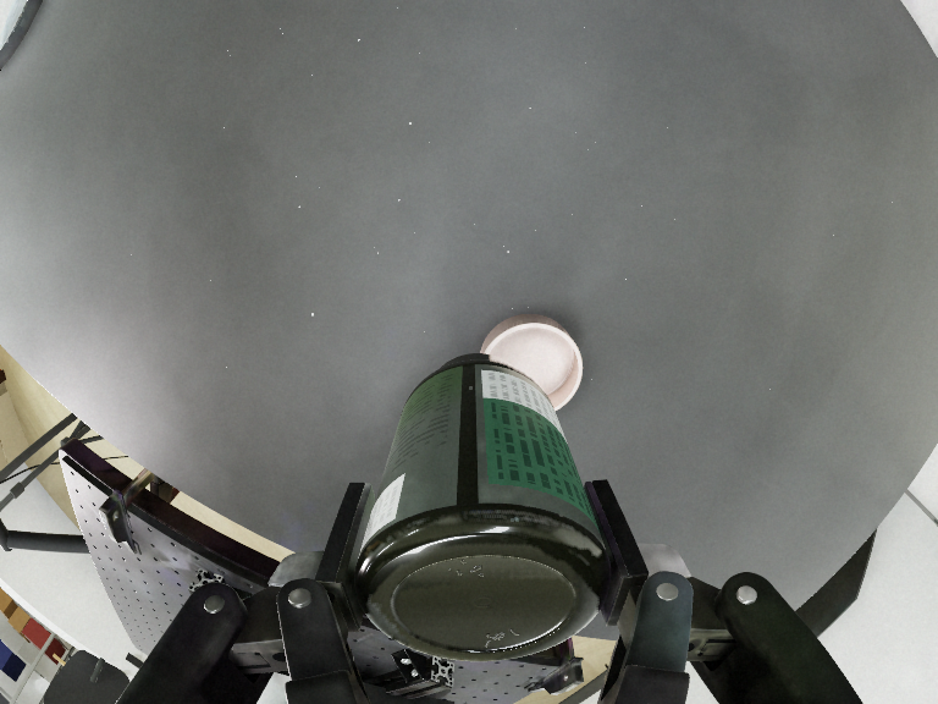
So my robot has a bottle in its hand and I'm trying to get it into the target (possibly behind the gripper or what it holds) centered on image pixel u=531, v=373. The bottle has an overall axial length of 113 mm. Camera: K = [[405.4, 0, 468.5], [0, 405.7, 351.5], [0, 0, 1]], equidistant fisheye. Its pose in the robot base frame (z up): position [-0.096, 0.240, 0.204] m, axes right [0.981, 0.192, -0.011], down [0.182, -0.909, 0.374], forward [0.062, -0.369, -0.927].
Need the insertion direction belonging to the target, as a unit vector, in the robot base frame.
[0.00, 0.00, -1.00]
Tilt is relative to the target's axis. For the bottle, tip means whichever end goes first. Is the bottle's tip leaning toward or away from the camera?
It's leaning away from the camera.
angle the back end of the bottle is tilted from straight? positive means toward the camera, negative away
+1.6°
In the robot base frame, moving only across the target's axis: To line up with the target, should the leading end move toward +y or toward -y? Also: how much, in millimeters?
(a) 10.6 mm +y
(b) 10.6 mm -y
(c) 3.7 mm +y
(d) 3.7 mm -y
a
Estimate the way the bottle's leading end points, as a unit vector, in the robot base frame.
[0.00, -0.03, -1.00]
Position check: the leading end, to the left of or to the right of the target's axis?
left
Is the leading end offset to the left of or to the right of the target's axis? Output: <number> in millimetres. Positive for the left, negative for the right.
28.3
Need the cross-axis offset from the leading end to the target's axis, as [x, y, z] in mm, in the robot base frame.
[26.2, 10.6, 0.0]
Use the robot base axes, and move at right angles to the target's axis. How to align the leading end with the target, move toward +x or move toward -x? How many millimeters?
+x, 26.2 mm
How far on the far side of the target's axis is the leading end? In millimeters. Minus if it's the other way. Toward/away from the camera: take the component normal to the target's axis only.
0.4
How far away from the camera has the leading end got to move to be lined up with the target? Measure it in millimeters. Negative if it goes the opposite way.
-0.4
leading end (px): (477, 400)
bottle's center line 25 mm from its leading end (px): (478, 428)
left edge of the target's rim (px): (484, 381)
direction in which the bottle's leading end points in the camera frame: [0.00, -0.35, 0.94]
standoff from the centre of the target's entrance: 18.9 mm
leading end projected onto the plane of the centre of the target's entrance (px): (477, 382)
